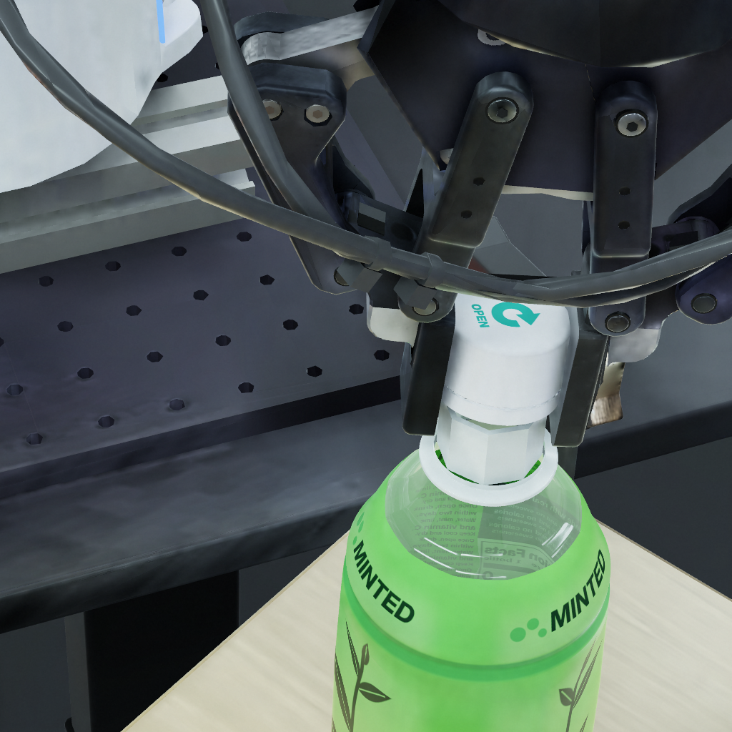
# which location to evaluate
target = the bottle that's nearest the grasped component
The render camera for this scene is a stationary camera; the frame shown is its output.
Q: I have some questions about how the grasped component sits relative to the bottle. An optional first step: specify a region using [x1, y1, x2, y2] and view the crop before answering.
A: [390, 270, 610, 490]
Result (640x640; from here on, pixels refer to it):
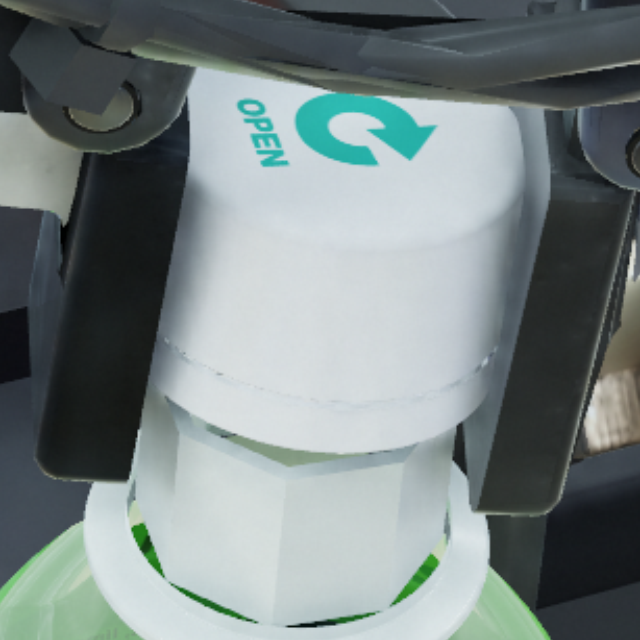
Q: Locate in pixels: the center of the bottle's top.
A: [304, 369]
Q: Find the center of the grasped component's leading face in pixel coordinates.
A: [307, 341]
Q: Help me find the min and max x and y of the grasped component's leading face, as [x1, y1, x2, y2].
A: [118, 230, 495, 457]
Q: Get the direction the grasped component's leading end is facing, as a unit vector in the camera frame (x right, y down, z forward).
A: [-0.11, 0.80, 0.59]
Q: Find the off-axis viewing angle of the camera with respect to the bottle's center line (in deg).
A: 46 deg
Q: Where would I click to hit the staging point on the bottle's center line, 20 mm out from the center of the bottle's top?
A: [322, 183]
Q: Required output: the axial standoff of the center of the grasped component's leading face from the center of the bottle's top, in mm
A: 3 mm
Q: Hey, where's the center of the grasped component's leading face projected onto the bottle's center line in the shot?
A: [307, 343]
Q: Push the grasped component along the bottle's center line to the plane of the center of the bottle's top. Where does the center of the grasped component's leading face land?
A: [304, 367]
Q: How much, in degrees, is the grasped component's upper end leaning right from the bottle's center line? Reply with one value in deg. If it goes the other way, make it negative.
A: +3
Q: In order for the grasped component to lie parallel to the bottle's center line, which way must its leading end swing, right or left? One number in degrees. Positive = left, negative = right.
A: -3
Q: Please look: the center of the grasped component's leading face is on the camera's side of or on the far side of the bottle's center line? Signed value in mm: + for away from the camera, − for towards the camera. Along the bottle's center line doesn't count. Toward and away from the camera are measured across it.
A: 0
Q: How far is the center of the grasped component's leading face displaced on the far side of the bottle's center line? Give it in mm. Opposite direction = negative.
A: 0
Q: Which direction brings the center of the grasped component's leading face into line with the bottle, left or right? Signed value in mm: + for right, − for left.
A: 0
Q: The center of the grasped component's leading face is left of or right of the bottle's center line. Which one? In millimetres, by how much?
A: 0 mm
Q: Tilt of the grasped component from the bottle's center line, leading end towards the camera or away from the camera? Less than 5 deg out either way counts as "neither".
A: Towards
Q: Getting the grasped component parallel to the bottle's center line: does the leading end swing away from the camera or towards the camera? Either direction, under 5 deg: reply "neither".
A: Away
